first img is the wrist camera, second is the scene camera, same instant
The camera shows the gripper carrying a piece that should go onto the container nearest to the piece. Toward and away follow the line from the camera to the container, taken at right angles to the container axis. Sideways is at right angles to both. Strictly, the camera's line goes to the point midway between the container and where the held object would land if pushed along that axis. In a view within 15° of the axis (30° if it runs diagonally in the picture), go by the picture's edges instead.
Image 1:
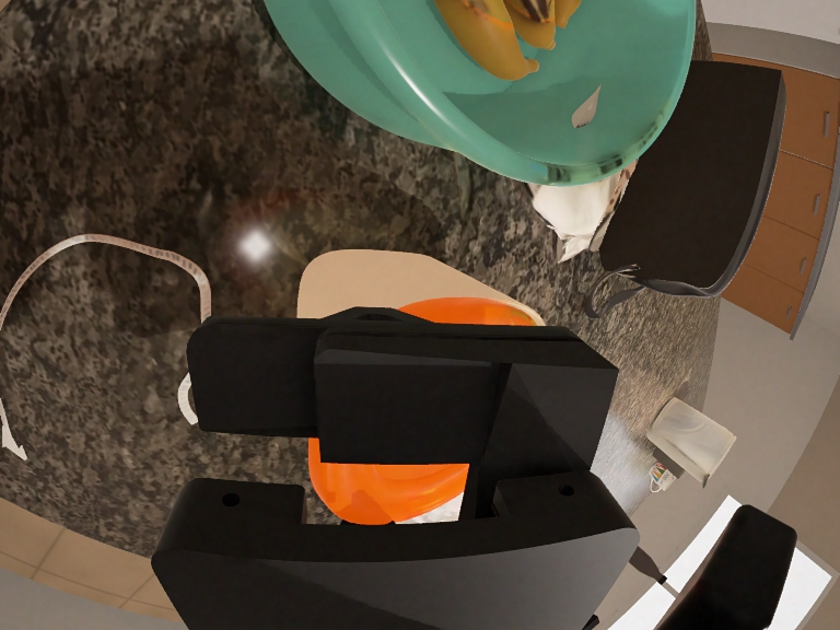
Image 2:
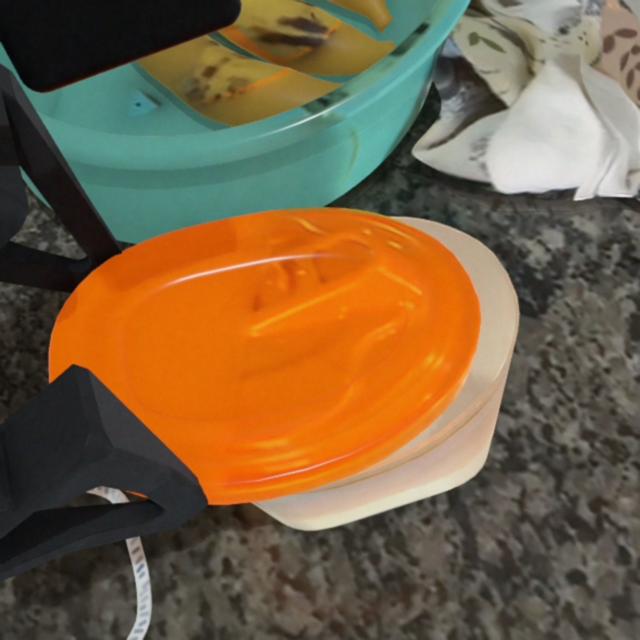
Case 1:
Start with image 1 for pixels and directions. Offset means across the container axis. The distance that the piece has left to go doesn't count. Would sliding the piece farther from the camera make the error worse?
No
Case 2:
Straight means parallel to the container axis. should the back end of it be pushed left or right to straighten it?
left
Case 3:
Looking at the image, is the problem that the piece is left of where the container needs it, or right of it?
It's left of it.
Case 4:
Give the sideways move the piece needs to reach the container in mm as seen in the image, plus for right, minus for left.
+14.0 mm
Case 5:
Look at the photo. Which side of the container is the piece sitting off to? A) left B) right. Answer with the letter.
A
